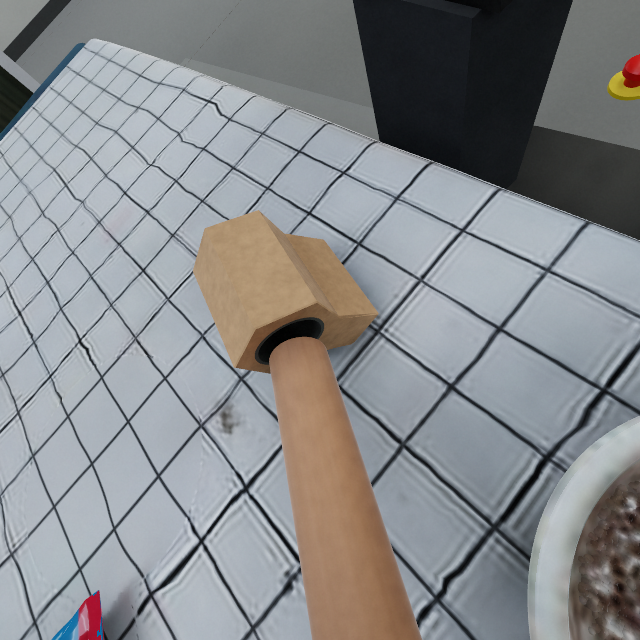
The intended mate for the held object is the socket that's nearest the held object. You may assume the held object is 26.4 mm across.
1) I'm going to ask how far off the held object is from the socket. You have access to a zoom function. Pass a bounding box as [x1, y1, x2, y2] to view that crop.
[120, 260, 500, 640]
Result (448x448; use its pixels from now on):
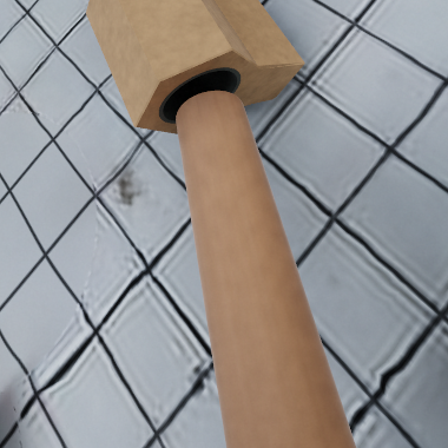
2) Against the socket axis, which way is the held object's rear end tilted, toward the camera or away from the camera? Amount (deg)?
toward, 17°
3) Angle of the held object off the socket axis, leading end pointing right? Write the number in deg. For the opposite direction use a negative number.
12
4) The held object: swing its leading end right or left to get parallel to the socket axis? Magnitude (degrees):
left, 12°
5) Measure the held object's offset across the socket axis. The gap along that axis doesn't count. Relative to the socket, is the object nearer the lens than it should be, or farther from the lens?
Farther
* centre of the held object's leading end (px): (210, 113)
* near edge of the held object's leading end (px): (200, 91)
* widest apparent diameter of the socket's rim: 82 px
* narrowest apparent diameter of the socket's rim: 35 px
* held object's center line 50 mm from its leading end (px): (241, 244)
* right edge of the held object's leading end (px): (242, 101)
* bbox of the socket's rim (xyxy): [163, 70, 237, 120]
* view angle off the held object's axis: 51°
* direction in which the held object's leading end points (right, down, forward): [-0.23, -0.68, 0.69]
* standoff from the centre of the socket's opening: 6.9 mm
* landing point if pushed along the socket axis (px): (202, 99)
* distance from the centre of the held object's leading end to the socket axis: 2.1 mm
